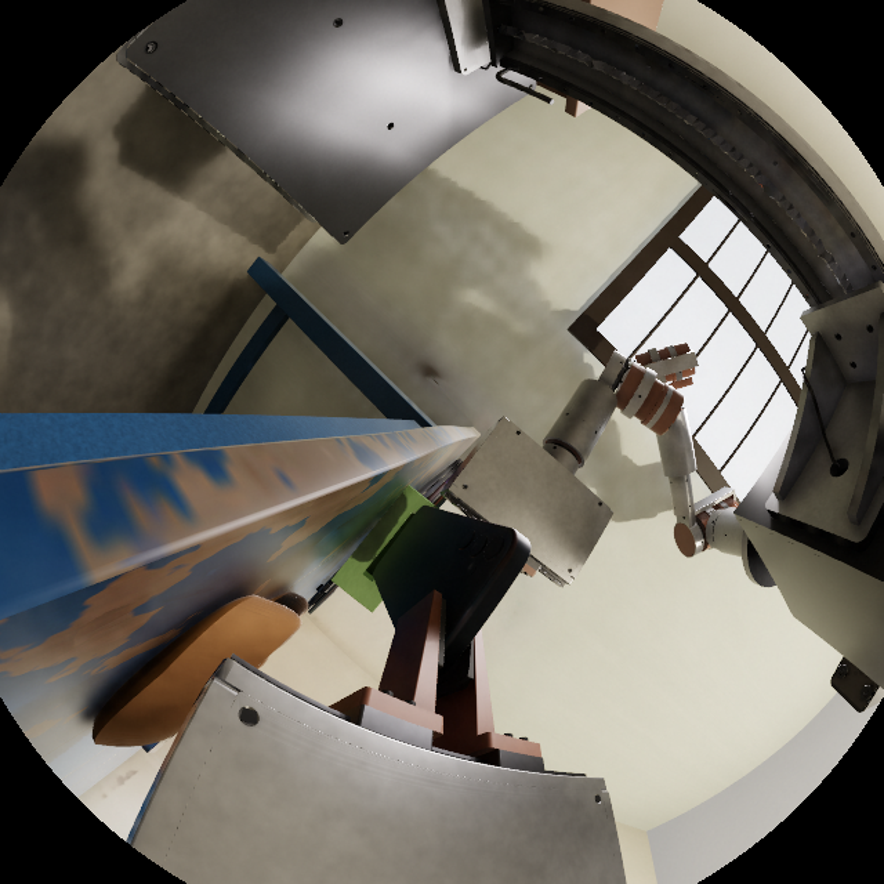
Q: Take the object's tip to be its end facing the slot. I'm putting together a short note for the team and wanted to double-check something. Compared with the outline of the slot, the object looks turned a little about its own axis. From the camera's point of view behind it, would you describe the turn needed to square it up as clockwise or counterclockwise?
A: Clockwise

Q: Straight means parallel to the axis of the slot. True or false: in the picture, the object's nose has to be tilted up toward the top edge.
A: False

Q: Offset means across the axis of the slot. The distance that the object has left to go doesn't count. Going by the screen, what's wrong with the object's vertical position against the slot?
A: It's high

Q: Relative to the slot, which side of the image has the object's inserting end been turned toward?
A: Left

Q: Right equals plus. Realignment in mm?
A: -6.7 mm

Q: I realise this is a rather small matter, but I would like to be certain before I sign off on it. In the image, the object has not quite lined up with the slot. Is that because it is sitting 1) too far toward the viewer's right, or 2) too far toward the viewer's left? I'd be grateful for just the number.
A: 1
